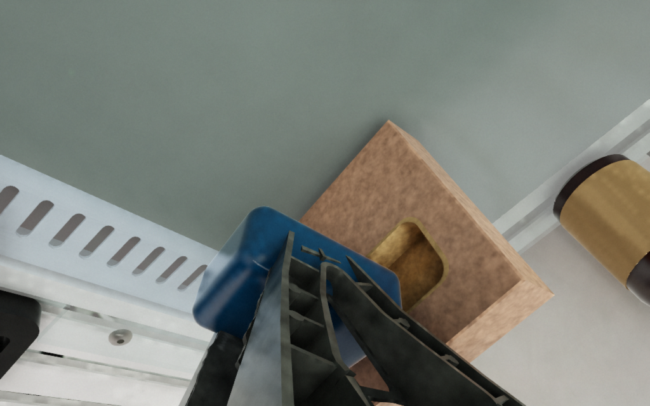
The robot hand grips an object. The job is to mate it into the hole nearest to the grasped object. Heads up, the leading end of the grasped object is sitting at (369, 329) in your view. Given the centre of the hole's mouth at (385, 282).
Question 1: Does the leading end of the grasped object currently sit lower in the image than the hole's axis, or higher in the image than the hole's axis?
lower

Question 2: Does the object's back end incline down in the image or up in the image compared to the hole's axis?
up

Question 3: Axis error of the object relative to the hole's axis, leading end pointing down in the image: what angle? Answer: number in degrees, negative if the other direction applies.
+9

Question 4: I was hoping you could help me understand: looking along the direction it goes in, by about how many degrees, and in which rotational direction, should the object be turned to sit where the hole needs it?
12° counterclockwise

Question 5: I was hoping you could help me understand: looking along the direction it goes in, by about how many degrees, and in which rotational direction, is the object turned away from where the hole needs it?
12° clockwise

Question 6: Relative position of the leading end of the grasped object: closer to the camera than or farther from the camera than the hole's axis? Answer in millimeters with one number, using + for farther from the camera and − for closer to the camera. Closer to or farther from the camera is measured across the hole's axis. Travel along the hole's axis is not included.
-3

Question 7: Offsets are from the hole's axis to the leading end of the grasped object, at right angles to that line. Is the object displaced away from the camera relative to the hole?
No

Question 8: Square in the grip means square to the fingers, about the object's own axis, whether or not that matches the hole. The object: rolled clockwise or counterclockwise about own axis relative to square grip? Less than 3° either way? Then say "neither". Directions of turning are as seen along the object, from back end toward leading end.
clockwise

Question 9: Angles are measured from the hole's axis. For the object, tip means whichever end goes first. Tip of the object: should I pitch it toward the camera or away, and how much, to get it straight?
Away, 19°
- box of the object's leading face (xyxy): [336, 276, 408, 381]
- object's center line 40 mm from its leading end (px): (252, 275)
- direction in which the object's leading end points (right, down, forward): [0.83, 0.46, 0.32]
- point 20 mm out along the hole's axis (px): (343, 268)
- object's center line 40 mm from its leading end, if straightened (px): (265, 305)
